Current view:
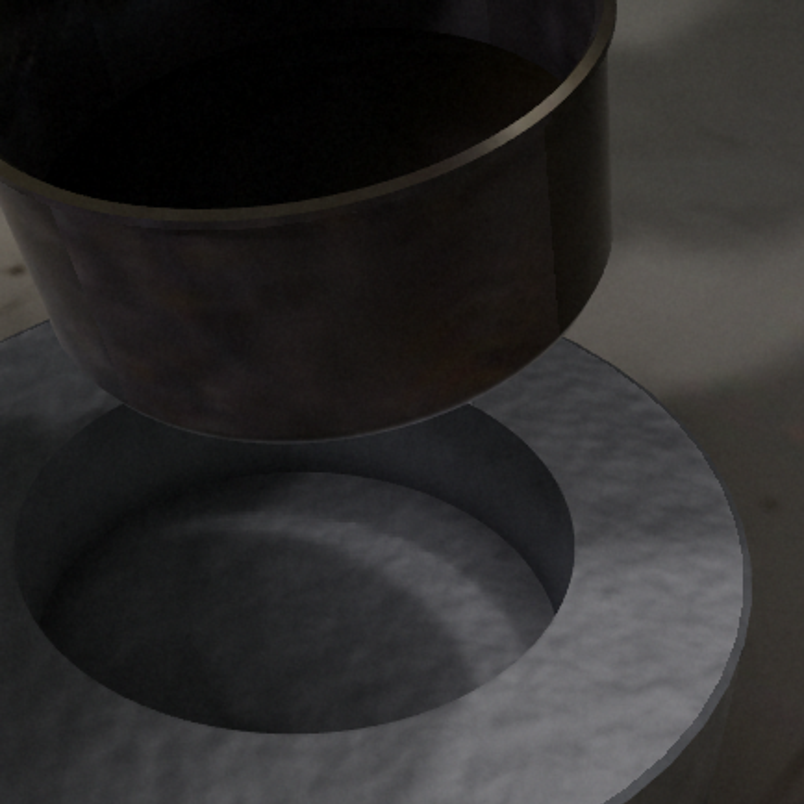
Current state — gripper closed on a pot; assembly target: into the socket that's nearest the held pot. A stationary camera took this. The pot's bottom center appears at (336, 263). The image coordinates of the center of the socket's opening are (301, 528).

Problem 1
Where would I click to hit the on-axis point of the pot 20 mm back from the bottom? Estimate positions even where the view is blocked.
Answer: (309, 143)
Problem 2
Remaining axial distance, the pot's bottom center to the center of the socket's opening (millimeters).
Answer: 35 mm
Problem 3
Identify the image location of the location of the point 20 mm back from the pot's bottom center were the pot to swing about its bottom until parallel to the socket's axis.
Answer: (336, 137)
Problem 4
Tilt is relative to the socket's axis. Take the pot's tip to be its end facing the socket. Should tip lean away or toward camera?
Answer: toward
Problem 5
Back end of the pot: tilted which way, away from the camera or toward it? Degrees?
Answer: Toward the camera, 3.5°
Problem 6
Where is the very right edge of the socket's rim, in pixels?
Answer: (573, 527)
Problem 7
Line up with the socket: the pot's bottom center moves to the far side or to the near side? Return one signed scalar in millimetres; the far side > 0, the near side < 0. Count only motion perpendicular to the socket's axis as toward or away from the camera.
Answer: -18
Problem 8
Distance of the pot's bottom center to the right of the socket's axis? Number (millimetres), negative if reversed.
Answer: 5
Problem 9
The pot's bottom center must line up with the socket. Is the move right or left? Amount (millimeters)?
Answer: 5 mm left
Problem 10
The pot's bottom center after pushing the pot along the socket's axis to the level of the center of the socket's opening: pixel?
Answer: (335, 453)
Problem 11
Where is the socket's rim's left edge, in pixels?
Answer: (15, 528)
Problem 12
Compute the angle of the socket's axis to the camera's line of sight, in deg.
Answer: 48.4
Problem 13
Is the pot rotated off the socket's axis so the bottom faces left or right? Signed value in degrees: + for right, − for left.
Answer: 10.4
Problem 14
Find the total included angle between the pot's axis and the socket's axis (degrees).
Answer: 10.9
